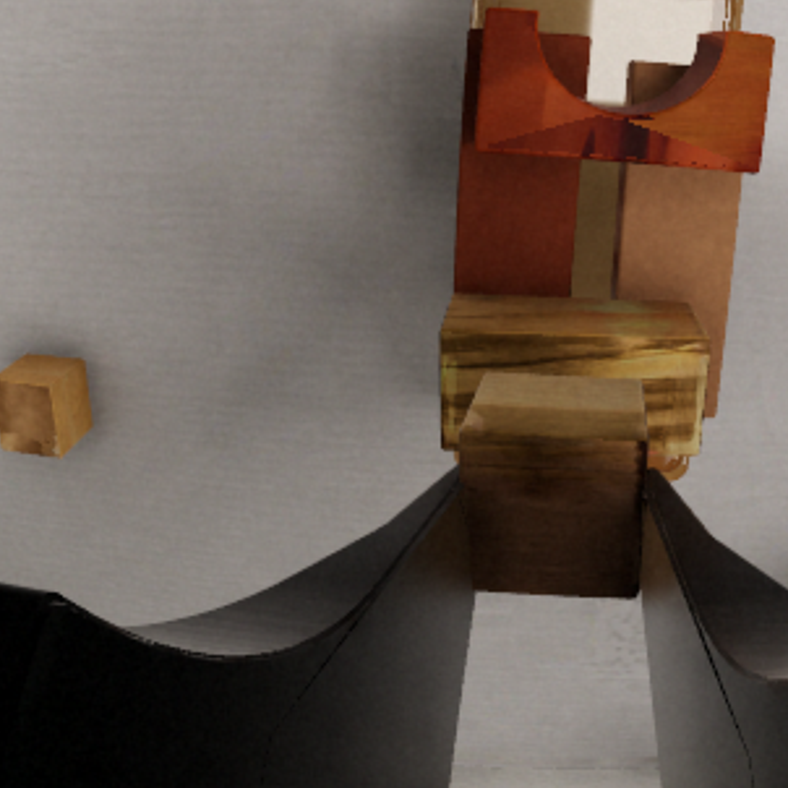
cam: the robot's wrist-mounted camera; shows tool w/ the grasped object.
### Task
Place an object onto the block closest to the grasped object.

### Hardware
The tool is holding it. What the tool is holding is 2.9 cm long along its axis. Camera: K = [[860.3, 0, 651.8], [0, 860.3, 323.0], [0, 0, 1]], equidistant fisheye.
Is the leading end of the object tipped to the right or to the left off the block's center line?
right

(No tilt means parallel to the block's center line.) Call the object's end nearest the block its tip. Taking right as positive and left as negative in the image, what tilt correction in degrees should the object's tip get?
-5°

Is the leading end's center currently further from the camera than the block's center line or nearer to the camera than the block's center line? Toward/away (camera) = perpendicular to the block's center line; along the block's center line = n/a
nearer
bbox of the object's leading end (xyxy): [483, 370, 643, 519]
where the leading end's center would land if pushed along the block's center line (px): (556, 388)
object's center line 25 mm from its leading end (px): (552, 509)
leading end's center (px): (560, 447)
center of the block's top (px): (574, 397)
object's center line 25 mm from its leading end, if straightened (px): (566, 515)

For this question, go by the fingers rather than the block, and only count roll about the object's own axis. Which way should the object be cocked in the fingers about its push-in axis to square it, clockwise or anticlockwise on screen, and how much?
anticlockwise, 2°

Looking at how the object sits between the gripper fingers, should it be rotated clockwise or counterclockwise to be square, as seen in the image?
Counterclockwise

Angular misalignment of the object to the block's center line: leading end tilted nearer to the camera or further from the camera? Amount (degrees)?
further, 3°

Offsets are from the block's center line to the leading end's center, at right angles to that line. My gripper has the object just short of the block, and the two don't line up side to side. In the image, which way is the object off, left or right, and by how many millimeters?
Left, 3.6 mm

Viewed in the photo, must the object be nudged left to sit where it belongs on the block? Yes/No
No
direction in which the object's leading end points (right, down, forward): [-0.05, -0.26, 0.96]
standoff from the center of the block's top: 29.4 mm
